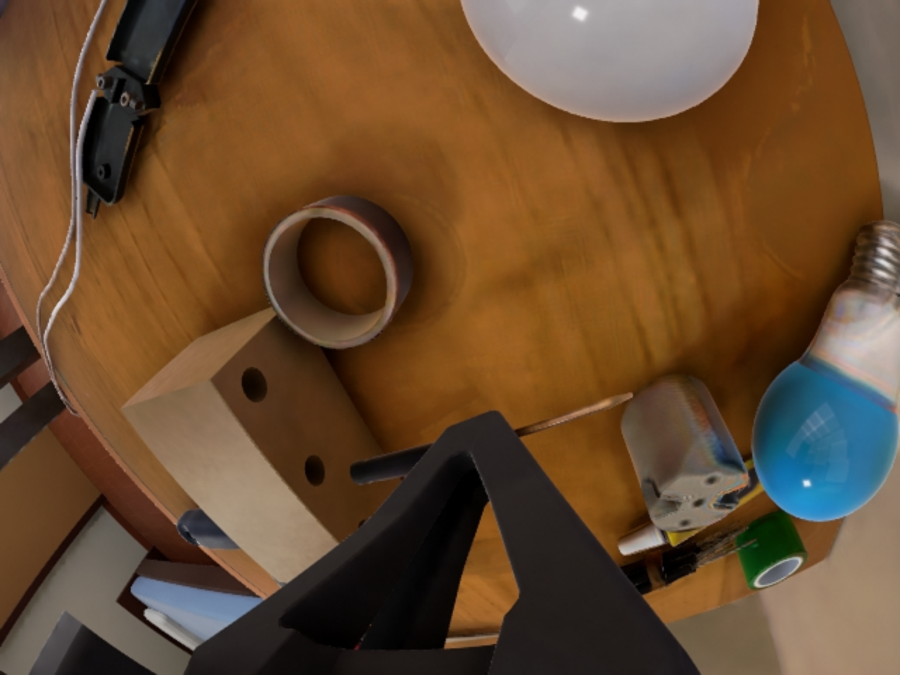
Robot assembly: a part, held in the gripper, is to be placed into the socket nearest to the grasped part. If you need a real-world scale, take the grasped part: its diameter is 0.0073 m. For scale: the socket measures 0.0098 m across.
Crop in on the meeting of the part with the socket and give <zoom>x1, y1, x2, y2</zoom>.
<zoom>260, 390, 440, 570</zoom>
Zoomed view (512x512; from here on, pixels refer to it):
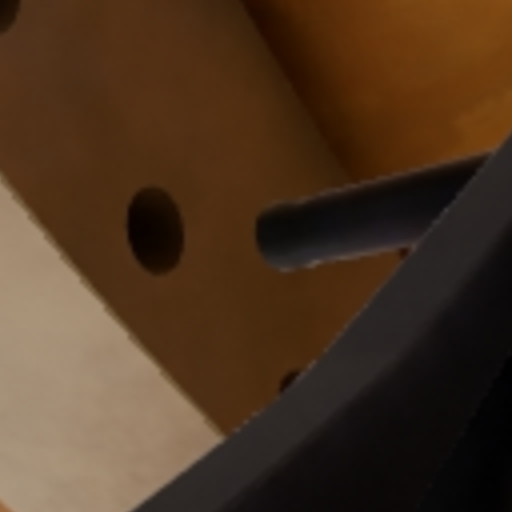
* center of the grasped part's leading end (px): (276, 238)
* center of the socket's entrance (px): (156, 230)
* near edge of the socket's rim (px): (126, 232)
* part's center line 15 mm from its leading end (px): (383, 214)
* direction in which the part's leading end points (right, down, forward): [-0.82, 0.35, 0.44]
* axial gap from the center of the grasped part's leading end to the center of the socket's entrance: 14.1 mm
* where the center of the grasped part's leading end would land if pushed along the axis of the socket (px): (172, 248)
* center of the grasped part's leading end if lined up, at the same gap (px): (260, 219)

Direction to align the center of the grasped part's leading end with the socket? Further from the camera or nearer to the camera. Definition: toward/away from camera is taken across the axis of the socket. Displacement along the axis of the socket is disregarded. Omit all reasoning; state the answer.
nearer

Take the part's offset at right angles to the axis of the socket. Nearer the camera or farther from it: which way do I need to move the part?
Nearer the camera.

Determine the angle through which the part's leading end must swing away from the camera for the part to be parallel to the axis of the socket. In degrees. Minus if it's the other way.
-12

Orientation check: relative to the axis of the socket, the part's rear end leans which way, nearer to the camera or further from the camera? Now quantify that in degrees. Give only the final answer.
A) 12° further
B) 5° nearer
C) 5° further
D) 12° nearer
D
